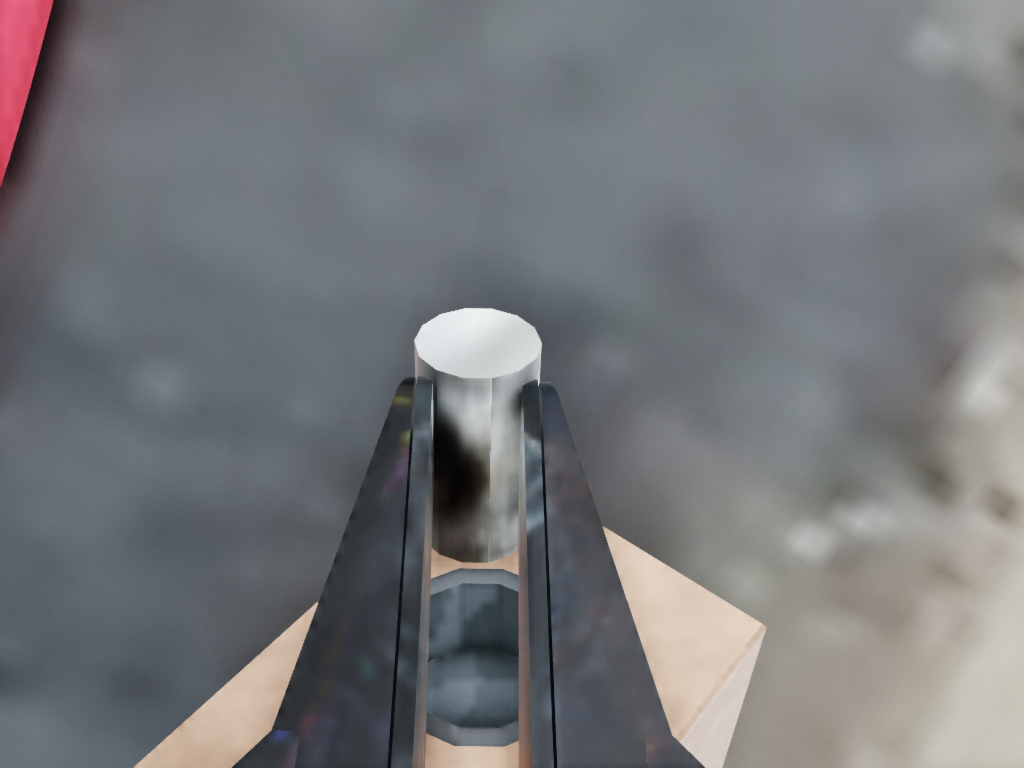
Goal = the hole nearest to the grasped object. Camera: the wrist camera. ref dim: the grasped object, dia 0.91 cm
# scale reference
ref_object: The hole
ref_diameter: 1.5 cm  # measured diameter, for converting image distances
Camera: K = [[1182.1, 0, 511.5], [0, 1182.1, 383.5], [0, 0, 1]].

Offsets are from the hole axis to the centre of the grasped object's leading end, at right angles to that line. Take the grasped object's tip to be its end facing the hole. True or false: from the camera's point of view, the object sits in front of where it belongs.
False

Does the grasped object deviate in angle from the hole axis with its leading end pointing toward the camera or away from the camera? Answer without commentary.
toward

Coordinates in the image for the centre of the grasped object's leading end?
[475, 523]

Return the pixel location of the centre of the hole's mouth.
[480, 652]

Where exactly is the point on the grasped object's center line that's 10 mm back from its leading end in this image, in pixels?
[477, 425]

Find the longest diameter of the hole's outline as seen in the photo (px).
168

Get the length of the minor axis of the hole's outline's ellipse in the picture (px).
144

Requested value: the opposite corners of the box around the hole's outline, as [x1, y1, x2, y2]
[396, 583, 563, 727]

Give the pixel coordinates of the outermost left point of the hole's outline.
[394, 651]

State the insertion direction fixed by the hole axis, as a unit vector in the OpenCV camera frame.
[-0.03, 0.71, 0.70]

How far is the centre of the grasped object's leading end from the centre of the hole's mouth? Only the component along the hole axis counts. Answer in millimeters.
14.6 mm

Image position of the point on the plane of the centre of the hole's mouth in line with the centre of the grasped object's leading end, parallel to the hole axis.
[474, 627]

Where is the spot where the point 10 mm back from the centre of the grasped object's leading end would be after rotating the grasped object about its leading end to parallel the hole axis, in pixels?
[476, 439]
